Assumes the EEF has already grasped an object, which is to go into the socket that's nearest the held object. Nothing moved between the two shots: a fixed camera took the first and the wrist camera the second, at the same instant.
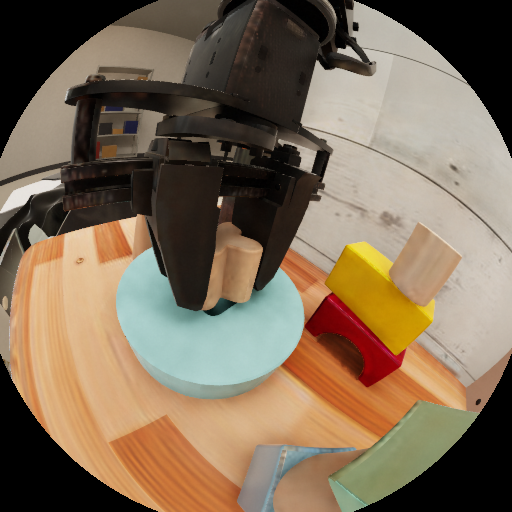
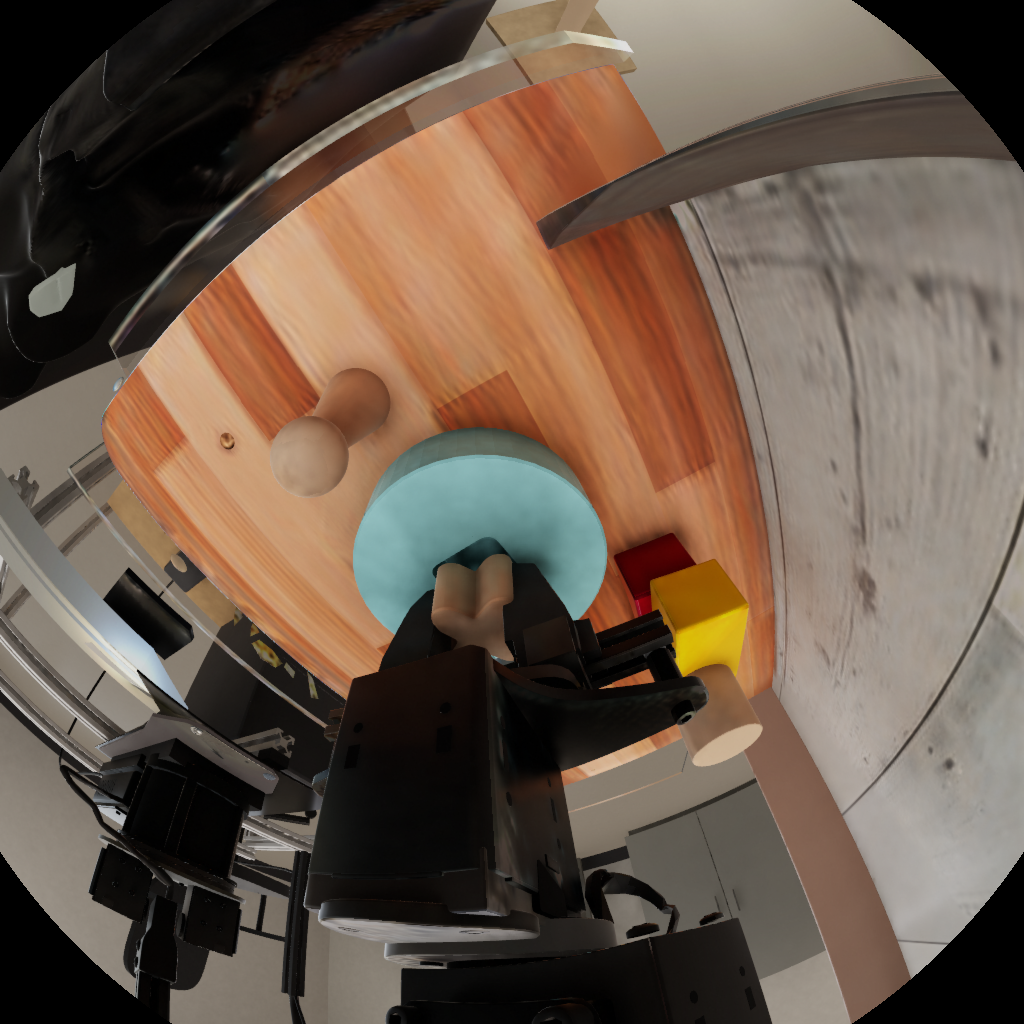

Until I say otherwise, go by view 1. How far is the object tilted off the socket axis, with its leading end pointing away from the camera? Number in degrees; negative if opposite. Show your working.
If it were straight, the object would be seen about 46° from end-on
It's seen about 50° from end-on
Its tail end leans 50 - 46 = 4° further from the camera, so its leading end points nearer to the camera
=> -4

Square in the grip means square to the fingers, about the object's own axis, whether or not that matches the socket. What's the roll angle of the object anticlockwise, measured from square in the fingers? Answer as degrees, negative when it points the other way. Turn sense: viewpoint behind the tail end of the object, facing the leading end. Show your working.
Across its leading end, its midline runs from (186, 290) to (240, 281)
Square in the fingers, that would run from (188, 293) to (237, 278)
So it's rolled about 10° clockwise
=> -10

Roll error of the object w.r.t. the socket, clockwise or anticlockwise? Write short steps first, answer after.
Across its leading end, its midline runs from (186, 290) to (240, 281)
Matched to the socket, that would run from (191, 297) to (234, 275)
So it's rolled about 23° clockwise
=> clockwise

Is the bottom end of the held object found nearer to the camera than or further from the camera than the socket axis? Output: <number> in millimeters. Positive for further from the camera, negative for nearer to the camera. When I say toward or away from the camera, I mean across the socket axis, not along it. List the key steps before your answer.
View 1: leading end at (214, 285), socket at (213, 286)
View 2: leading end at (480, 589), socket at (481, 576)
Let g be the gap along the axis, d the offset away from view 1's camera, and s the offset to the right in view 1
s ≈ 0.3 mm
In view 1 it looks 0.6 mm out along the axis: 0.71 g + 0.7 d = 0.6
In view 2 it looks 4.4 mm out along the axis: 0.62 g - 0.75 d + 0.21 s = 4.4
Solving: g = 3.6 mm, d = -2.8 mm
=> -2.8

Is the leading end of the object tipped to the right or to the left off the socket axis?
right

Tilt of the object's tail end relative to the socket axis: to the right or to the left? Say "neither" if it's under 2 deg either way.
left

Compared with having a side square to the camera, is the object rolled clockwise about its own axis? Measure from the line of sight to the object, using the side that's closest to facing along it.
no
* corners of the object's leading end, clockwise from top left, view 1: (180, 271), (229, 265), (253, 300), (194, 312)
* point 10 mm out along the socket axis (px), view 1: (216, 270)
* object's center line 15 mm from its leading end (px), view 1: (218, 257)
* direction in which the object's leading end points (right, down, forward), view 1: [-0.21, 0.85, 0.49]
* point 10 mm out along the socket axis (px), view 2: (482, 595)
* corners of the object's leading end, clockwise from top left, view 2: (434, 565), (509, 550), (523, 610), (455, 623)
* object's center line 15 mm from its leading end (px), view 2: (481, 616)
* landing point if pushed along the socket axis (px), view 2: (480, 582)
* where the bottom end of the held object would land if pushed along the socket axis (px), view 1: (213, 291)

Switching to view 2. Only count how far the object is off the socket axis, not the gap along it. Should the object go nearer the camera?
Yes

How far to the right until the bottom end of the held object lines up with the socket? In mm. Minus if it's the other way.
0.5

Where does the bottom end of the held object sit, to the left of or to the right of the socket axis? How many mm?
0.5 mm left
